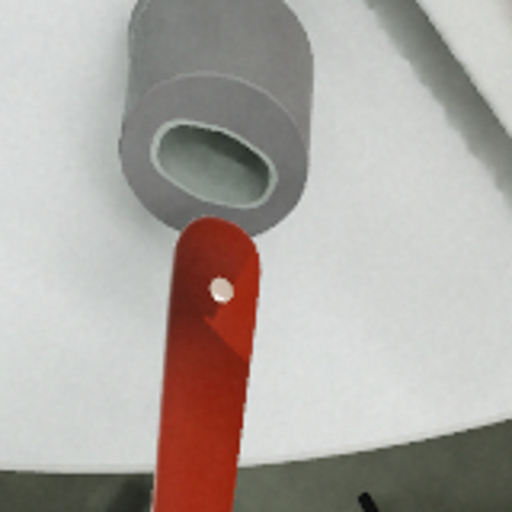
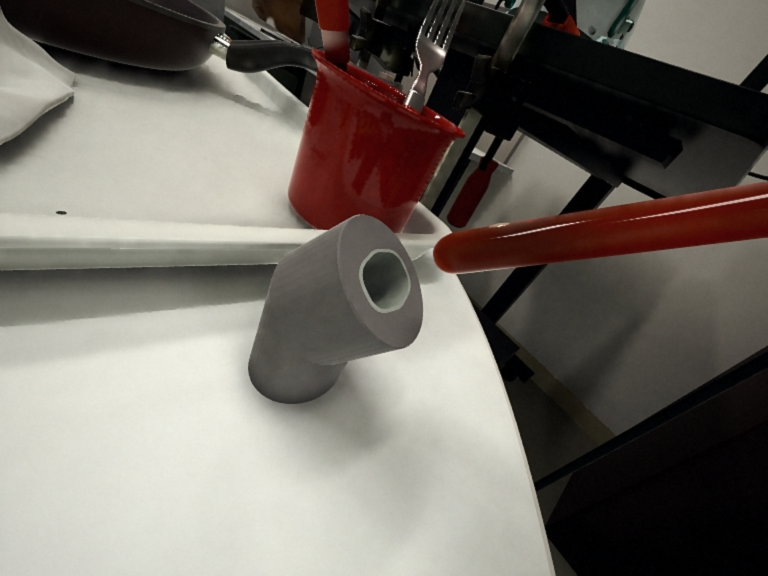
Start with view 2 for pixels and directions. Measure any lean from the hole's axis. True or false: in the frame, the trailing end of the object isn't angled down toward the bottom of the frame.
False
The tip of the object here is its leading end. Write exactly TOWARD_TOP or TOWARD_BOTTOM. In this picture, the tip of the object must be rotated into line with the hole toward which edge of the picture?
TOWARD_BOTTOM
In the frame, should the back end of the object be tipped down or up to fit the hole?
up
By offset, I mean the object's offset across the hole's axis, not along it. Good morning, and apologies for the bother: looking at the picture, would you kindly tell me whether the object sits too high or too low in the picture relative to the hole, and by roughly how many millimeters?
Too high, by 1.3 mm
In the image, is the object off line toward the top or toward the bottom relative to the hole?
Toward the top
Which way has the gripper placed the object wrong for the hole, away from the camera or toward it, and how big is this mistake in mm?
Away from the camera, 2.0 mm.
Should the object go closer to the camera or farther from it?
Closer
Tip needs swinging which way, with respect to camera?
Away from the camera.
